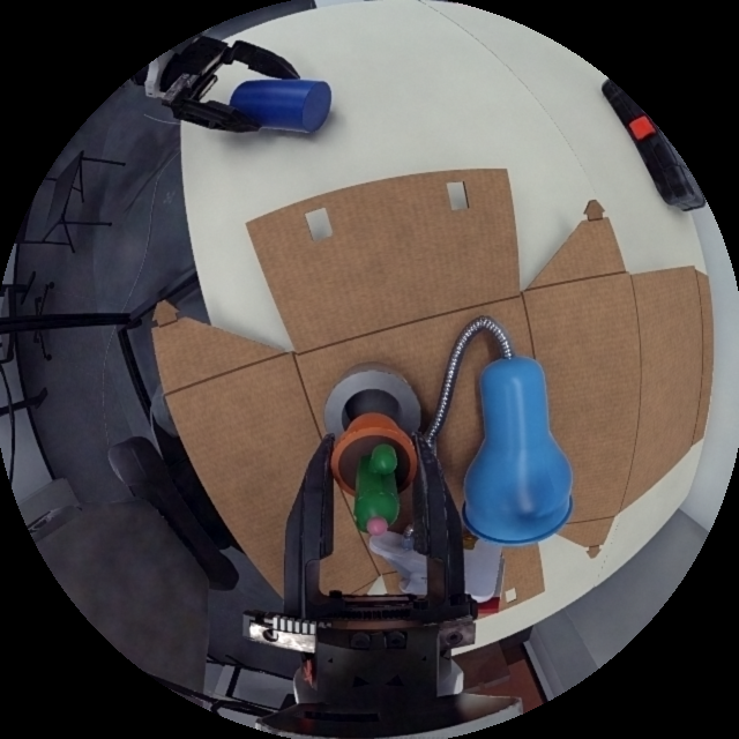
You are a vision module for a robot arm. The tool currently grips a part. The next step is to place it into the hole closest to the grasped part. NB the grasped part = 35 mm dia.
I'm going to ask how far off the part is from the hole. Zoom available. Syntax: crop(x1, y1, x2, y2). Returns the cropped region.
crop(230, 340, 470, 580)
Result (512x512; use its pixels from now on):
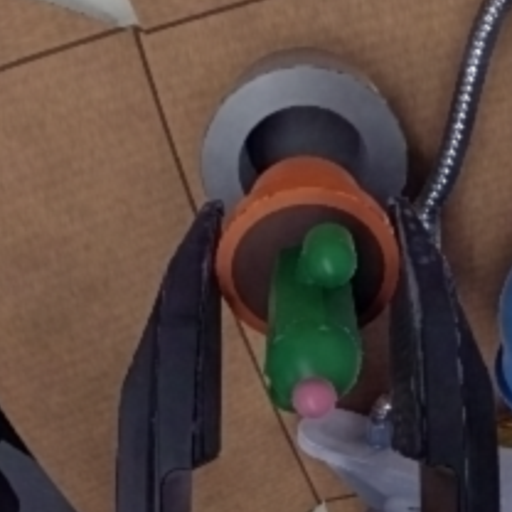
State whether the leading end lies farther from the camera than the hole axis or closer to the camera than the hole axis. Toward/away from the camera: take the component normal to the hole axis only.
Farther
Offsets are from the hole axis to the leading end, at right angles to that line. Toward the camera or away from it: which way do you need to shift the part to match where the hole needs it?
Toward
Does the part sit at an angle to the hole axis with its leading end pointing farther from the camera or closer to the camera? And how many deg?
1 degree closer
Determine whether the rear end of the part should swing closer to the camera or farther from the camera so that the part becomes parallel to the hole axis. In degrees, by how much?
1 degree closer
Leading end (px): [305, 209]
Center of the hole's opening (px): [304, 169]
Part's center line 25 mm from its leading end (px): [308, 262]
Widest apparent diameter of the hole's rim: 132 px
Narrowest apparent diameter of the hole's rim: 123 px
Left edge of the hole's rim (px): [237, 171]
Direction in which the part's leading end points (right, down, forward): [-0.01, -0.17, 0.99]
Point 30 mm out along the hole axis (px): [305, 214]
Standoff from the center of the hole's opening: 24 mm
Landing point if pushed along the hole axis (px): [304, 174]
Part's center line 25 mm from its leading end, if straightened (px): [307, 261]
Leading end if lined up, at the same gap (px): [305, 203]
